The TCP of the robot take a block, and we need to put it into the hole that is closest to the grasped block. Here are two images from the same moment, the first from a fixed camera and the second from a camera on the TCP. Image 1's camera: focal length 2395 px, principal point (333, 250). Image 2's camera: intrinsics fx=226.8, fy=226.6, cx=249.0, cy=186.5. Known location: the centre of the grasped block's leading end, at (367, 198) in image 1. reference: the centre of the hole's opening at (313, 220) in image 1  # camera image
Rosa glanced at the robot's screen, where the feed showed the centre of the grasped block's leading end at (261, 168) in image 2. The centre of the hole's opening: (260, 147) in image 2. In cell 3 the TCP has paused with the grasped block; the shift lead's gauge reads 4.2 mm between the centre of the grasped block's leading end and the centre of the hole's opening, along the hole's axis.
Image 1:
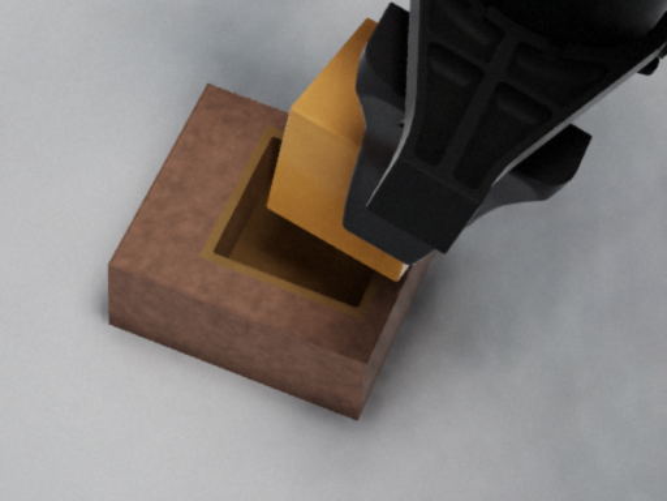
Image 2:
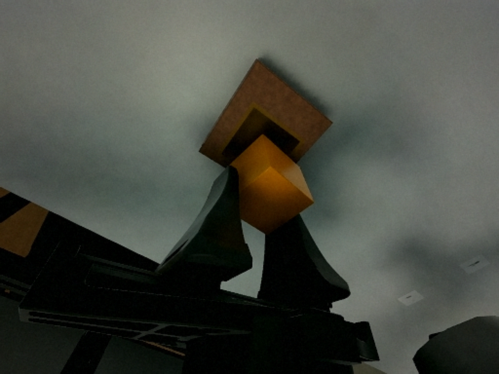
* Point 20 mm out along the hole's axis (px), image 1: (318, 177)
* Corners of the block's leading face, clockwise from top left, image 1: (339, 116), (467, 188), (396, 283), (263, 207)
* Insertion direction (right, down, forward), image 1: [-0.07, 0.54, 0.84]
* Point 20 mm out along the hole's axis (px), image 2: (261, 159)
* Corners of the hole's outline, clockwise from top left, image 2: (254, 106), (300, 141), (265, 182), (220, 153)
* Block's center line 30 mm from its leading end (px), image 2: (266, 194)
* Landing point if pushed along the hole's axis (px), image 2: (261, 166)
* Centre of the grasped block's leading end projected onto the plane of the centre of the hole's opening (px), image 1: (365, 206)
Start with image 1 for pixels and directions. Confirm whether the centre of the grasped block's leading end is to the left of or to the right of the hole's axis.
Right
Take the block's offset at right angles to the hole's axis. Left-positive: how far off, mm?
-13 mm
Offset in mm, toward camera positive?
-6 mm
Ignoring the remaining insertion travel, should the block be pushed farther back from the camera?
No.
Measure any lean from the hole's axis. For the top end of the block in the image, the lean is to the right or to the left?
right
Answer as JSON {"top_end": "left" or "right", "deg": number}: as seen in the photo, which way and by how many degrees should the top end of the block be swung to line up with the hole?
{"top_end": "left", "deg": 6}
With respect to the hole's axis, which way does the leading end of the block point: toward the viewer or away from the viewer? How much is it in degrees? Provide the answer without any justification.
Toward, 6 degrees
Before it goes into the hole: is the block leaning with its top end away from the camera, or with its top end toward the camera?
away
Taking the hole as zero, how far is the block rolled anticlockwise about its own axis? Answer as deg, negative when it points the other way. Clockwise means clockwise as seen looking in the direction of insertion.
-9
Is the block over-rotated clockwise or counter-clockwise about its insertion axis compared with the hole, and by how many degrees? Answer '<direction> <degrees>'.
clockwise 9
